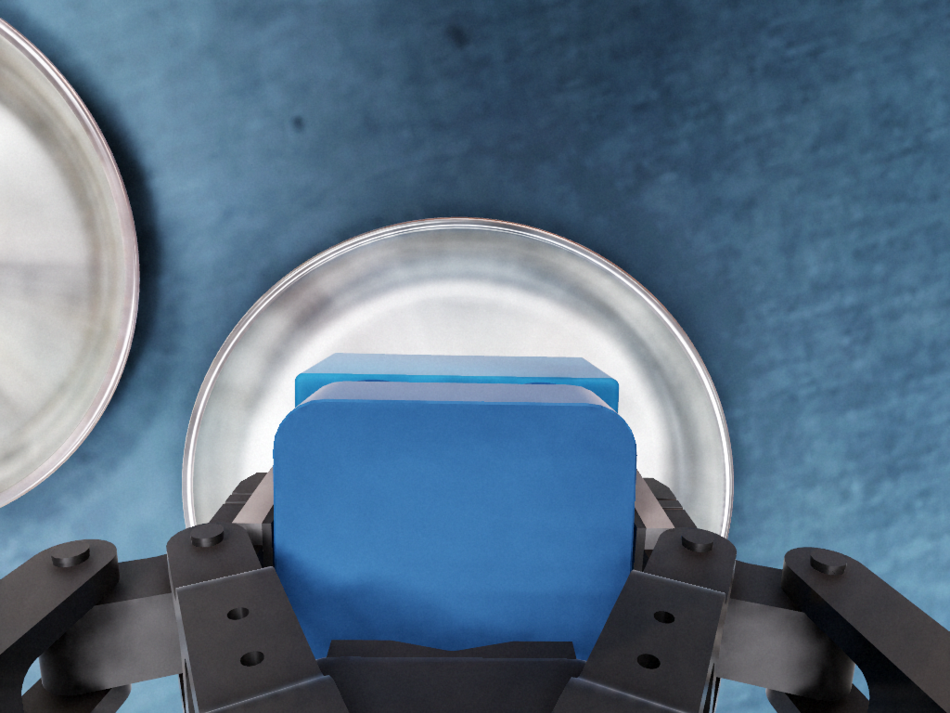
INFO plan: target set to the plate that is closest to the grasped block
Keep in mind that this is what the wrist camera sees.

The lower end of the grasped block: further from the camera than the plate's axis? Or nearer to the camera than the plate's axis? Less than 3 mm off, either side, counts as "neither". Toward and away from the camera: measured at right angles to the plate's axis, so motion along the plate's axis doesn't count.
Nearer
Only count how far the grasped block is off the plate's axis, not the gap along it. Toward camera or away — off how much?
6 mm toward the camera.
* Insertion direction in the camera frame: [-0.01, -0.13, 0.99]
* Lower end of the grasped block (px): x=456, y=479
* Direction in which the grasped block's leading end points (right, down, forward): [-0.02, -0.12, 0.99]
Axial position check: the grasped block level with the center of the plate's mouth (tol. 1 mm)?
No
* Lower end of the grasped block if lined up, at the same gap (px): x=460, y=502
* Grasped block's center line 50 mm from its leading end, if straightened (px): x=452, y=567
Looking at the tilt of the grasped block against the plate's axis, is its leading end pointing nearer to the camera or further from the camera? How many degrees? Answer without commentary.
Further, 0.7 degrees
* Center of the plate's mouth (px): x=460, y=498
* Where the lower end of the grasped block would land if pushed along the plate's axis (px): x=456, y=475
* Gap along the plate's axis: 0.003 m
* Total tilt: 0.8 degrees
